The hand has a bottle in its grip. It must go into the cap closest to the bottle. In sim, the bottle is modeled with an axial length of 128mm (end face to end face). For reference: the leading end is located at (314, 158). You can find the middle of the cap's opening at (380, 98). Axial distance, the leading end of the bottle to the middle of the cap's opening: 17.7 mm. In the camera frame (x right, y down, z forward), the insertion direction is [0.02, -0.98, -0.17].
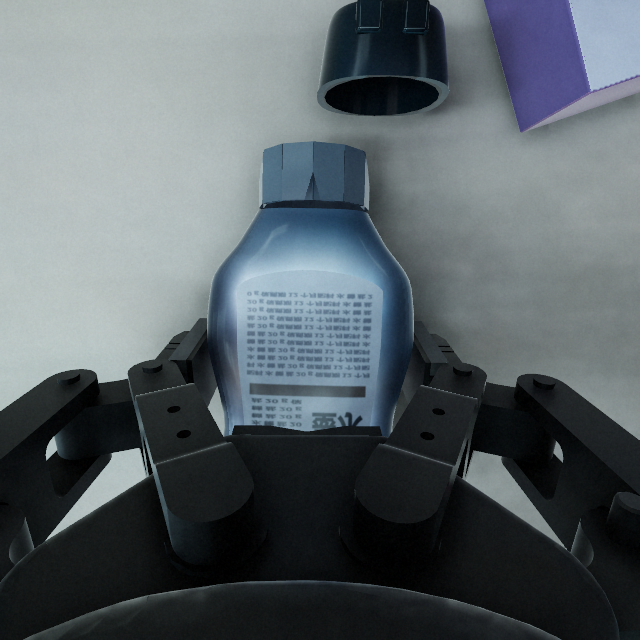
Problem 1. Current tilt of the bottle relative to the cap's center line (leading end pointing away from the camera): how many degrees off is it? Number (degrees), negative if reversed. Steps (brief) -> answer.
Leading end at (314, 158)
50 mm back along its center line: (311, 314)
If it were straight, that would be at (312, 313)
The difference has a component of 2.2 px toward the camera
At about 0.52 px/mm, that's 2.2 / 0.52 = 4.2 mm
Its tail end leans asin(4.2 / 50) = 5° that way, so its leading end points away from the camera
=> 5

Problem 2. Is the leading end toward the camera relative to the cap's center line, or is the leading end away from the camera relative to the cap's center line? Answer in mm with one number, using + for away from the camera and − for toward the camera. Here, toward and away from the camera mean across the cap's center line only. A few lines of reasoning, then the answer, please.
Leading end at (314, 158), cap at (380, 98)
Gap along the axis ≈ 17.7 mm
Pushed straight in, it lands at (315, 98)
Its miss has a component of 0.5 px away from the camera
Scale that way ≈ 1.1 px/mm
Offset = 0.5 / 1.1 = 0.5 mm
=> 0.5

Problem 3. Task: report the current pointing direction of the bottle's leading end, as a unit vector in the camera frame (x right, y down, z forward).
[0.02, -1.00, -0.09]

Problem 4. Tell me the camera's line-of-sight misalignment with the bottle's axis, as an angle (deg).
74°
